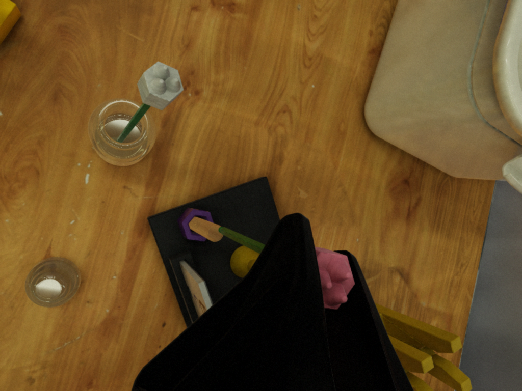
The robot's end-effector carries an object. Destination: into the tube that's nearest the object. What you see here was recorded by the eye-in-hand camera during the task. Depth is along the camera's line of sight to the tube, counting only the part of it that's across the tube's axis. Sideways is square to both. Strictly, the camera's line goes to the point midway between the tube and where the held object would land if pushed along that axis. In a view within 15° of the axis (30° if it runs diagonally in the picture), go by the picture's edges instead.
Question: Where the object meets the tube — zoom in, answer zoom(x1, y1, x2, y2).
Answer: zoom(160, 170, 260, 270)
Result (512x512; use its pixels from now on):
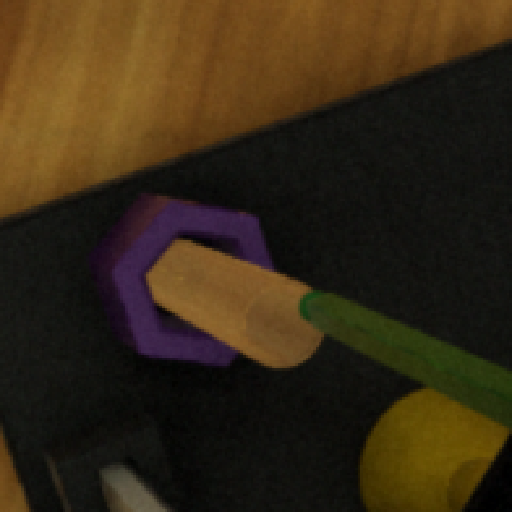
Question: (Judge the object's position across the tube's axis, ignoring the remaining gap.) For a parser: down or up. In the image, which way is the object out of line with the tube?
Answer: up
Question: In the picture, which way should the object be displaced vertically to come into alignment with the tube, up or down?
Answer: Down
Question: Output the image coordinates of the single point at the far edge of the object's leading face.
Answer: (324, 310)
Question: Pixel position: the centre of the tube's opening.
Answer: (282, 323)
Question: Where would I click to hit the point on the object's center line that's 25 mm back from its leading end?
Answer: (363, 329)
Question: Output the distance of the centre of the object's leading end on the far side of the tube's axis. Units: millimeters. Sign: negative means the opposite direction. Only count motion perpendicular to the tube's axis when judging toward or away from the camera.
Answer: 1.6
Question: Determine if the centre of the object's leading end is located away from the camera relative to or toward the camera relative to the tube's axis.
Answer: away
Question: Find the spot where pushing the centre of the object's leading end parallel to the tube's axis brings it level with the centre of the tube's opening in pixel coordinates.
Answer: (303, 302)
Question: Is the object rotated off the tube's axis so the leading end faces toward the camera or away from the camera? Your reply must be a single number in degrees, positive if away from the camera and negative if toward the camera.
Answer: 0
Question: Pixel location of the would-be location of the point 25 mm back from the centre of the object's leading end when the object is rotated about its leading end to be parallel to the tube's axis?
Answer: (365, 326)
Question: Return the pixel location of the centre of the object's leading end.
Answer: (311, 304)
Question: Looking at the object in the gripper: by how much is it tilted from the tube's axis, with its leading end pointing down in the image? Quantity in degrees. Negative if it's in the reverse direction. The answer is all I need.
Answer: -1
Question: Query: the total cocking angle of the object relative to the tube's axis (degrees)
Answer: 1
